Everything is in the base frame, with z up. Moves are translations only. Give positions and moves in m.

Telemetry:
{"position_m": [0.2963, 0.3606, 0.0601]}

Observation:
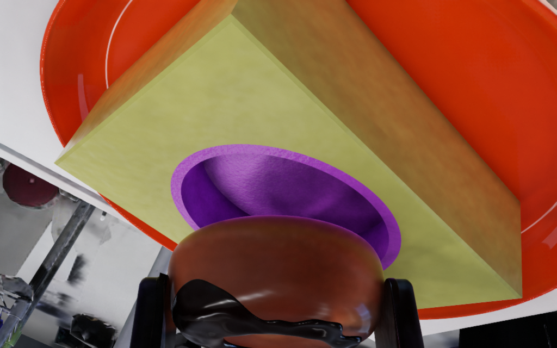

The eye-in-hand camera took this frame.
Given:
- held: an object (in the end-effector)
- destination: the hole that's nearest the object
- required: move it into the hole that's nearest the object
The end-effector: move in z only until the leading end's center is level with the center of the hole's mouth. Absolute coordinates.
[0.2963, 0.3606, 0.0530]
